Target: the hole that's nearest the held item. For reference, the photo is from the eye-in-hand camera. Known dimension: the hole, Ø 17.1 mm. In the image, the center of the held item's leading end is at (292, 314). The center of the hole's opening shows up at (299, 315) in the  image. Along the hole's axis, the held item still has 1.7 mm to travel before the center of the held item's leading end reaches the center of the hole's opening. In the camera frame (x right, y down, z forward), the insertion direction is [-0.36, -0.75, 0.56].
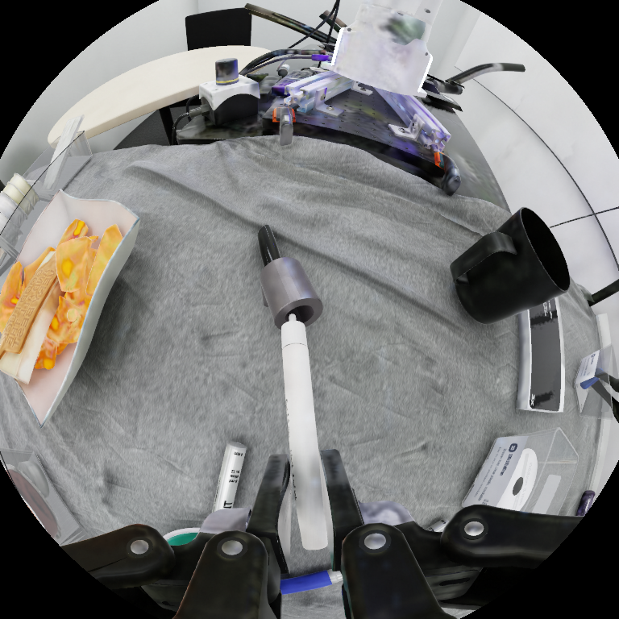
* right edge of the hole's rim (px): (313, 309)
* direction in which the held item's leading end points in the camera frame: [-0.10, -0.76, 0.65]
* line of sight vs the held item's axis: 50°
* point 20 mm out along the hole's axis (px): (312, 346)
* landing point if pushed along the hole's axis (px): (291, 312)
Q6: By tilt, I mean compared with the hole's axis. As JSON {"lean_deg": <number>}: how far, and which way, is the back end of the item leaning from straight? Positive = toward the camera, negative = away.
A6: {"lean_deg": 7}
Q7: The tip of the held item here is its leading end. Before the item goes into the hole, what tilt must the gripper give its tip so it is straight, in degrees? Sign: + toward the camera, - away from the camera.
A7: +7°
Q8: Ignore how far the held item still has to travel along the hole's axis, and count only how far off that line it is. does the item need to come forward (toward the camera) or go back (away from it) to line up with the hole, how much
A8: back, 6 mm
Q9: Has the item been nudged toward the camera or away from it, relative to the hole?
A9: Toward it
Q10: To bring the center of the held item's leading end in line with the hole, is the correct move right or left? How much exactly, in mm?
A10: 3 mm right
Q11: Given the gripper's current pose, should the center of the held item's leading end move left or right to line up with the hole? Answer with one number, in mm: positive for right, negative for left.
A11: +3
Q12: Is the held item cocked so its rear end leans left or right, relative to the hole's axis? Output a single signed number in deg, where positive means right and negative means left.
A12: -14
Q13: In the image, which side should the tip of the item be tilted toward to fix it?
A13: Left
